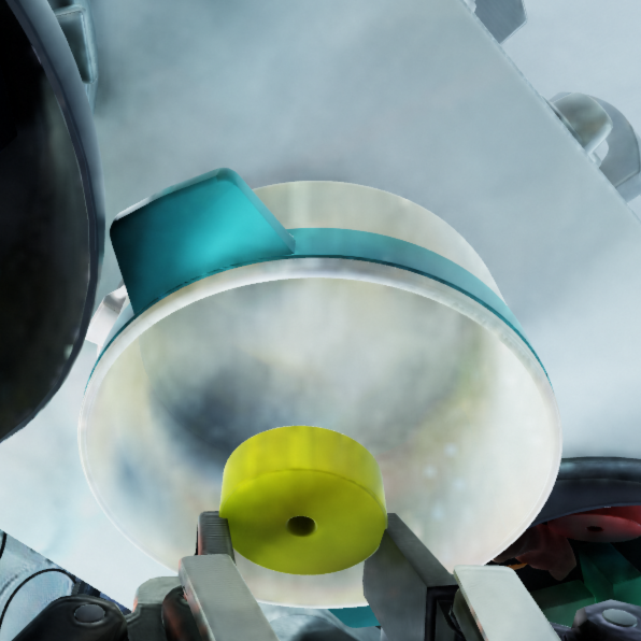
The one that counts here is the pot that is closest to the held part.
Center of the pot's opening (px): (304, 473)
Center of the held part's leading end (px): (301, 481)
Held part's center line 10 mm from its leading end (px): (301, 514)
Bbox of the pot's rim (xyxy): [86, 279, 551, 605]
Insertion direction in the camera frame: [0.15, -0.61, 0.78]
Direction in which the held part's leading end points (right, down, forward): [0.15, -0.62, 0.77]
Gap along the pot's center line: 15.5 mm
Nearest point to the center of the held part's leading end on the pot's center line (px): (305, 518)
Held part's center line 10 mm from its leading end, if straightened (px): (301, 514)
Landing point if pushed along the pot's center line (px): (300, 436)
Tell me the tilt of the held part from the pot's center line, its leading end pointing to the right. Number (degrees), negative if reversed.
0
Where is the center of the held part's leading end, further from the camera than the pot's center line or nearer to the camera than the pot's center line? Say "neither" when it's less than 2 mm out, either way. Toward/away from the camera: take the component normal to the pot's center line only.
Nearer
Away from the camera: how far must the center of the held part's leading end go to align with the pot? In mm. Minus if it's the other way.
13.2
